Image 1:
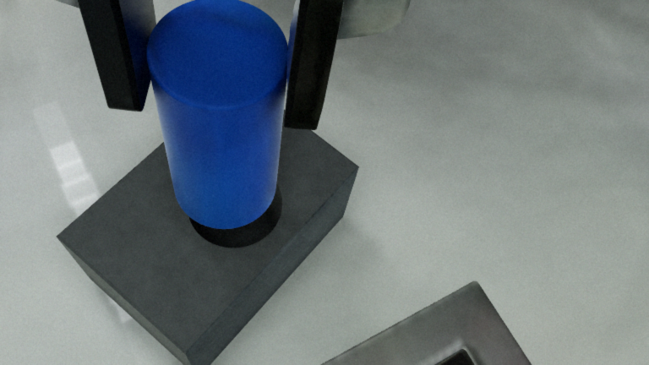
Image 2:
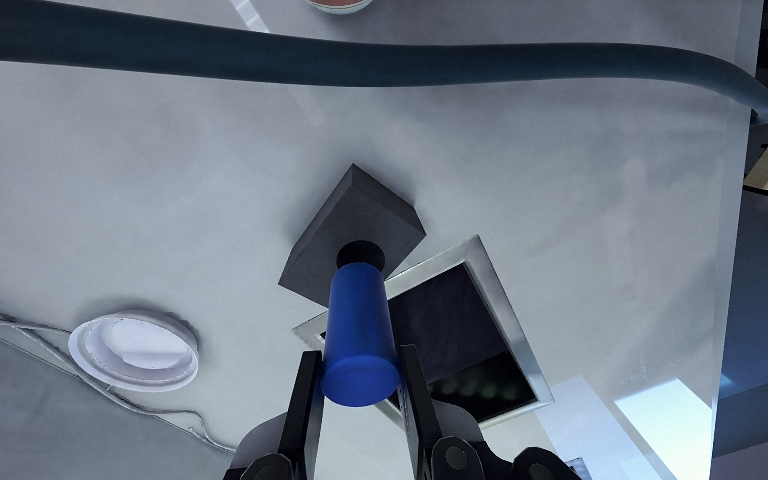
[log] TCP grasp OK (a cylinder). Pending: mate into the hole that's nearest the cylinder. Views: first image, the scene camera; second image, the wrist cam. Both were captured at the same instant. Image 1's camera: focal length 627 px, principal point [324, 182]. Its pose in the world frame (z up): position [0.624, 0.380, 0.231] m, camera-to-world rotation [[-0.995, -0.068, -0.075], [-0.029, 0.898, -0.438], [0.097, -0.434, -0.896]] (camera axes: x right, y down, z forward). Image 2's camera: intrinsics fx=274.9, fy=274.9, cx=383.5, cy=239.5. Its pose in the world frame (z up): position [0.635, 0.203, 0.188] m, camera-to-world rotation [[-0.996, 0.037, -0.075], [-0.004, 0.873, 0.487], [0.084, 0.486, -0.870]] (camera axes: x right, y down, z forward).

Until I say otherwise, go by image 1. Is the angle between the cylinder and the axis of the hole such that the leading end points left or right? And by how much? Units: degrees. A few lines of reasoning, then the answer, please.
Leading end at [225, 183]
50 mm back along its center line: [221, 80]
If it were straight, that would be at [215, 85]
The difference has a component of 6.0 px right
At about 4.55 px/mm, that's 6.0 / 4.55 = 1.3 mm
Its tail end leans asin(1.3 / 50) = 1° that way, so its leading end points left
So: 1° left
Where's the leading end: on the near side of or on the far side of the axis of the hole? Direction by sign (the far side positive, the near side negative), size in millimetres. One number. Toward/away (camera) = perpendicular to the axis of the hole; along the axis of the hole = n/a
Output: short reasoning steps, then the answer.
Image 1: leading end at [225, 183], hole at [235, 203]
Image 2: leading end at [357, 284], hole at [360, 261]
Let g be the gap along the axis, d the offset away from image 1's camera, and s the offset to the right in image 1
s ≈ -2.3 mm
In image 1 it looks 6.0 mm out along the axis: 0.41 g + 0.91 d + 0.01 s = 6.0
In image 2 it looks 12.6 mm out along the axis: 0.55 g - 0.82 d - 0.16 s = 12.6
Solving: g = 19.2 mm, d = -2.0 mm
So: -2.0
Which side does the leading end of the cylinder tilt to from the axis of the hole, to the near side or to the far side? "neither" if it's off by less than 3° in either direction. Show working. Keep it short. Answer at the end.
If it were straight, the cylinder would be seen about 26° from end-on
It's seen about 27° from end-on
Its tail end leans 27 - 26 = 1° to the far side, so its leading end points to the near side
So: neither
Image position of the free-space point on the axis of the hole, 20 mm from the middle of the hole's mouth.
[233, 175]
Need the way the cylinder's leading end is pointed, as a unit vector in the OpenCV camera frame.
[-0.12, 0.46, 0.88]
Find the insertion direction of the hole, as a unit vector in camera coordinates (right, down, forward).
[-0.10, 0.43, 0.90]
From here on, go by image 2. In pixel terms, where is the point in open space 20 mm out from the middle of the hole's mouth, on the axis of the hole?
[361, 281]
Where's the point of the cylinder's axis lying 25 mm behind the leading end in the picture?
[358, 315]
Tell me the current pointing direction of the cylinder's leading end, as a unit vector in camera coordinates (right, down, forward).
[-0.10, -0.46, 0.88]
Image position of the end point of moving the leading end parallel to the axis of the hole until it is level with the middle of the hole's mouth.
[357, 264]
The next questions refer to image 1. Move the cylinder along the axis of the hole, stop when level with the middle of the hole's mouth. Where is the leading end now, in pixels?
[228, 209]
